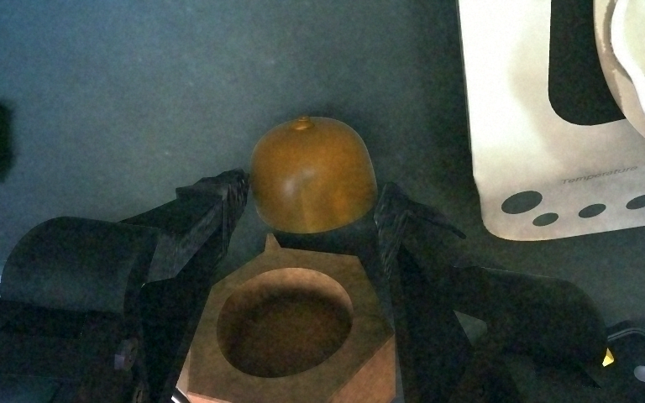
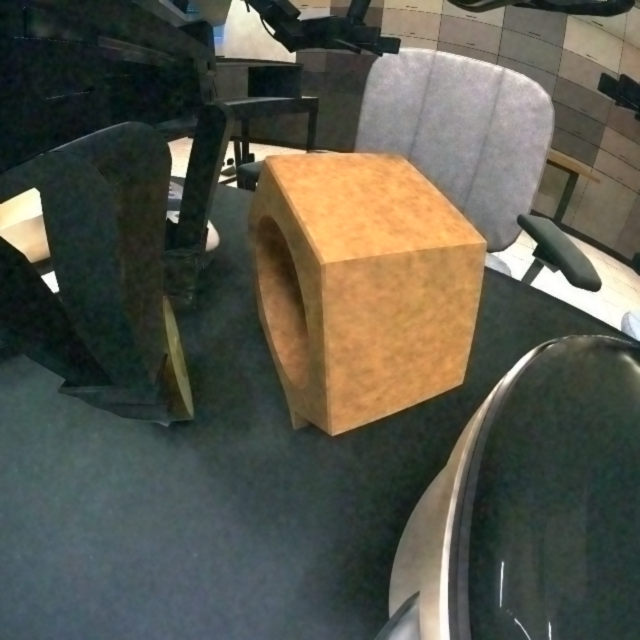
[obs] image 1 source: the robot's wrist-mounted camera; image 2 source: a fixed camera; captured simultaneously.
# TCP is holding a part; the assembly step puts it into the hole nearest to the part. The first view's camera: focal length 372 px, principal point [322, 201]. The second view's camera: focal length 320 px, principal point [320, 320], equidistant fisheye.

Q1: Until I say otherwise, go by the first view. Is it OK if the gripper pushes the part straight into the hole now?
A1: No. Shift the part 20.1 mm to the left and 23.1 mm nearer to the camera. Then push it straight in.
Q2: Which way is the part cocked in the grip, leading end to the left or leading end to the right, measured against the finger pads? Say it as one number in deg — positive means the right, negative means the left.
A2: 16
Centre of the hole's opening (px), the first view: [284, 313]
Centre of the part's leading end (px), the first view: [316, 197]
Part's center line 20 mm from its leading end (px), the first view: [308, 149]
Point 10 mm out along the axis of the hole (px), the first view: [279, 295]
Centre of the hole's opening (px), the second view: [277, 302]
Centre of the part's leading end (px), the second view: [181, 355]
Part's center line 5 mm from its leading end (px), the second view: [168, 358]
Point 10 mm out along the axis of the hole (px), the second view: [242, 309]
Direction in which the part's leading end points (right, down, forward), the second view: [0.92, -0.20, 0.34]
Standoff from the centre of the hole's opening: 32.7 mm
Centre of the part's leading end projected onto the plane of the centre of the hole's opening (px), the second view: [267, 336]
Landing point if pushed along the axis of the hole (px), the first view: [326, 260]
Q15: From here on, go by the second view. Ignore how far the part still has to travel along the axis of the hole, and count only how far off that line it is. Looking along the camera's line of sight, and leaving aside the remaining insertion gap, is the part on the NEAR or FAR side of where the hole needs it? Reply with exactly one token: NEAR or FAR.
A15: FAR
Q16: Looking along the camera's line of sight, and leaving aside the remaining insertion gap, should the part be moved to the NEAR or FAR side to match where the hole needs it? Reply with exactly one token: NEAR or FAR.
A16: NEAR
